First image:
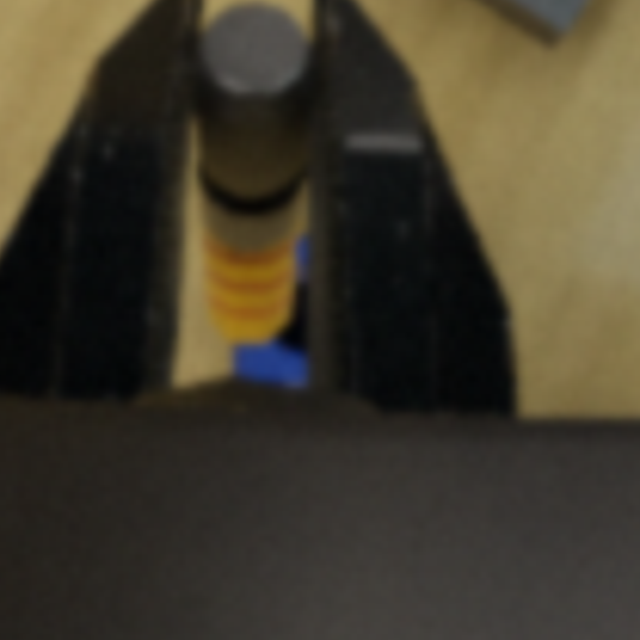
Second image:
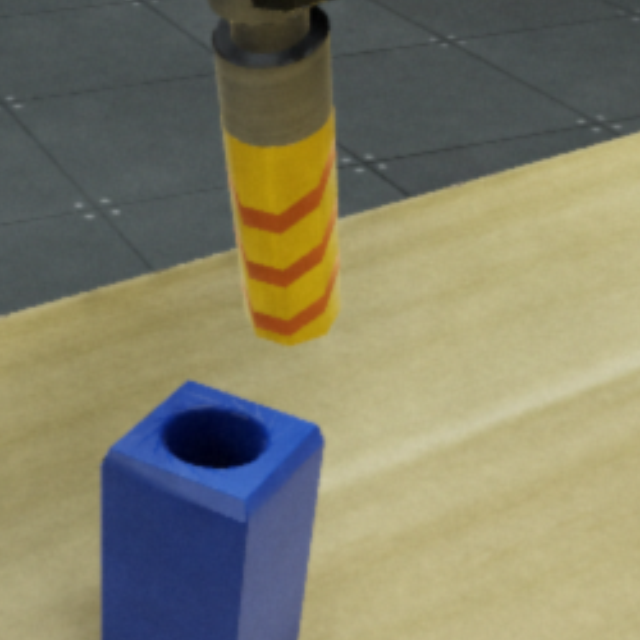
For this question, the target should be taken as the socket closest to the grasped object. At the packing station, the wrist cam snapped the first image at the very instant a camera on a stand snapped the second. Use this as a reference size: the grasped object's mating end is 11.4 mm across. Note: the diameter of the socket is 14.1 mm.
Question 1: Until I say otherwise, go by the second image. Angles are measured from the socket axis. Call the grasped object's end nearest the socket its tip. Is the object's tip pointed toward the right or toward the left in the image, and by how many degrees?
Toward the right, 8°
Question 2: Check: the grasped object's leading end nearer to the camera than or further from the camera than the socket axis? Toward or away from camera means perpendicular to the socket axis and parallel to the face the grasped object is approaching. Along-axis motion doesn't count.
nearer
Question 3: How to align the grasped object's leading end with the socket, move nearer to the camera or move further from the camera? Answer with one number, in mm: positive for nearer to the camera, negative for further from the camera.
-3.8
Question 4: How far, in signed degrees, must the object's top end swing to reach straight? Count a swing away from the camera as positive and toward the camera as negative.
+18°
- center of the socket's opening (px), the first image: [311, 309]
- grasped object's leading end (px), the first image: [248, 304]
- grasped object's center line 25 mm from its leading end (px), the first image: [250, 228]
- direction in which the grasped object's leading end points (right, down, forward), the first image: [-0.07, 0.49, 0.87]
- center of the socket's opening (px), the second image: [215, 435]
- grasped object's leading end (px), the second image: [292, 312]
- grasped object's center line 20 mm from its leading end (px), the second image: [283, 191]
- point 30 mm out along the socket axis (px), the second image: [228, 242]
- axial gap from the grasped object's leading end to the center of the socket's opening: 22.7 mm
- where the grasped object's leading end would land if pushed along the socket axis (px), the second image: [277, 455]
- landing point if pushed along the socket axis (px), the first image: [248, 310]
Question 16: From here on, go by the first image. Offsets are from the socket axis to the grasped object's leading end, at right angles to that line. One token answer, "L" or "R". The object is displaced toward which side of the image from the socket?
L
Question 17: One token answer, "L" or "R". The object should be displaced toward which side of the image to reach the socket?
R
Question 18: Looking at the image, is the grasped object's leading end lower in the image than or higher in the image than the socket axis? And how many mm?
0.3 mm lower
